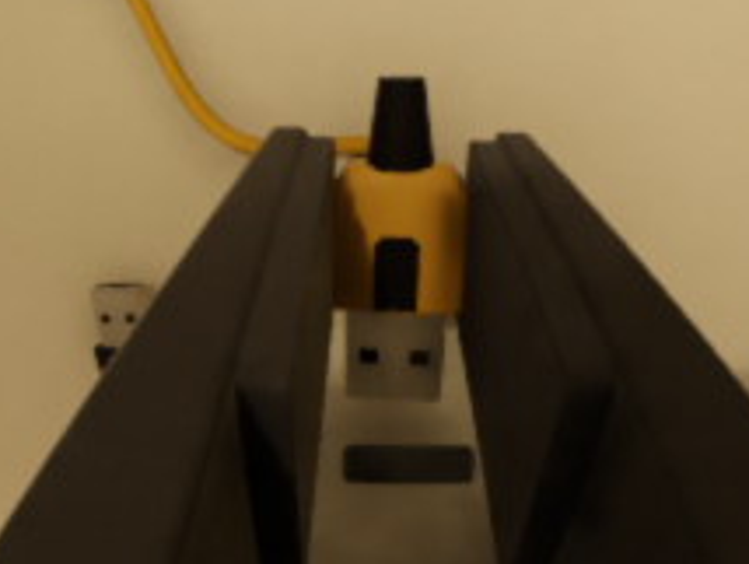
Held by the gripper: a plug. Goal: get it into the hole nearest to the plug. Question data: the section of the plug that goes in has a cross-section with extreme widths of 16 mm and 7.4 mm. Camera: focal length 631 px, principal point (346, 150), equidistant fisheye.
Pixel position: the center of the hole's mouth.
(408, 464)
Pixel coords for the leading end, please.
(393, 391)
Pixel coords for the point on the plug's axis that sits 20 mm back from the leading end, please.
(398, 242)
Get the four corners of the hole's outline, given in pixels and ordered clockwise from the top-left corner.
(343, 443), (474, 444), (479, 483), (335, 482)
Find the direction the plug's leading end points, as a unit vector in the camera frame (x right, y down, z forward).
[0.00, 0.99, 0.17]
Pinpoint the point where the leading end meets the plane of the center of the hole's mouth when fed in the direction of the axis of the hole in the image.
(393, 451)
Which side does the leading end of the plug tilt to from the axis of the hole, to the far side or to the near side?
far side
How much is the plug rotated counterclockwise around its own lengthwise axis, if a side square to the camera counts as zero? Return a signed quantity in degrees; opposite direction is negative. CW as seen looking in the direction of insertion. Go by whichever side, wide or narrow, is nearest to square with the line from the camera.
-3
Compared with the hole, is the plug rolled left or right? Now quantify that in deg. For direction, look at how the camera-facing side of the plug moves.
2° left
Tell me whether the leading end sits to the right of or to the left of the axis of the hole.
left
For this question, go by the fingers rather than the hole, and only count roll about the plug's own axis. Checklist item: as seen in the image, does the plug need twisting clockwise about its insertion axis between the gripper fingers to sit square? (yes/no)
No
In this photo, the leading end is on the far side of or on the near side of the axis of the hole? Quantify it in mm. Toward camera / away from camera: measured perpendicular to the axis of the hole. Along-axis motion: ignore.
3.0 mm to the far side
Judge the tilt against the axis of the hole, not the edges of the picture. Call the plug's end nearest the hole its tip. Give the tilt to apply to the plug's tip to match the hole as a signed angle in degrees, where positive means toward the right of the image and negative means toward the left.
+2°
